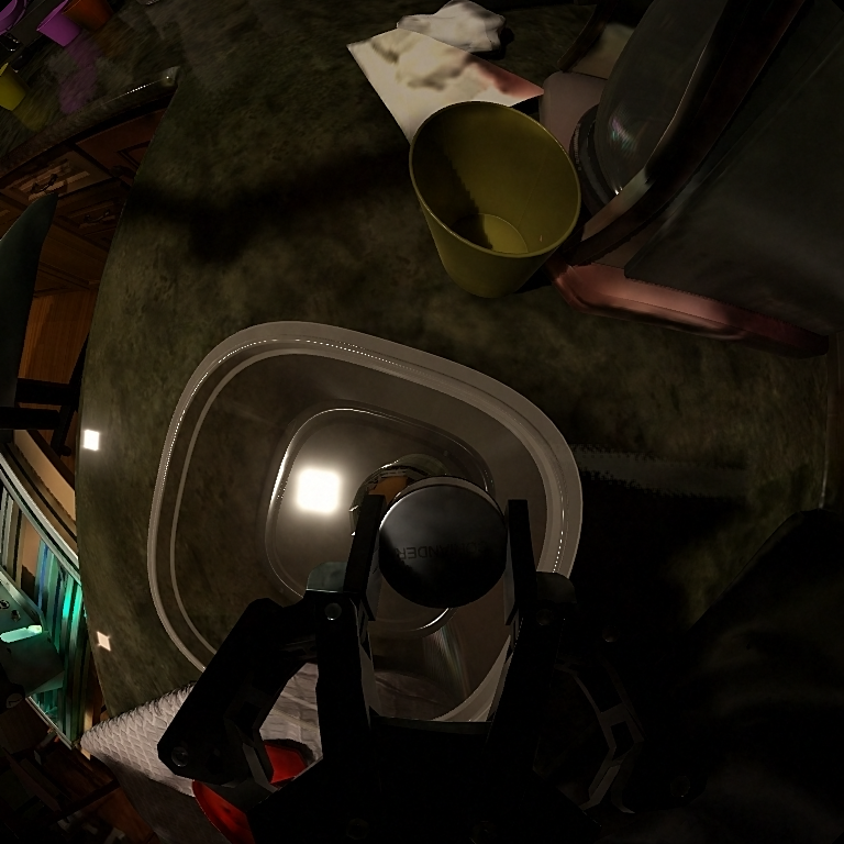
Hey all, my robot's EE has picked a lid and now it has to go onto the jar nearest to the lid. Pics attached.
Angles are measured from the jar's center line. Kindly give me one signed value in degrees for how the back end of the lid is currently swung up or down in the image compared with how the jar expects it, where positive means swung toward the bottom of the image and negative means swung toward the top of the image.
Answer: +3.1°

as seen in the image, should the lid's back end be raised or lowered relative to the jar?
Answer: it should be raised.

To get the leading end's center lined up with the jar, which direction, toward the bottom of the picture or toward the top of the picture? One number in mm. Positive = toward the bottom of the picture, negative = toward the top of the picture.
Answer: -3.7
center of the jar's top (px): (397, 520)
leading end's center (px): (443, 536)
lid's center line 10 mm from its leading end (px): (442, 545)
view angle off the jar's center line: 15.1°
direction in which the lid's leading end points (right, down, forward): [0.09, -0.03, 1.00]
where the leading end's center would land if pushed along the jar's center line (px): (443, 530)
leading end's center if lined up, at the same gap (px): (394, 525)
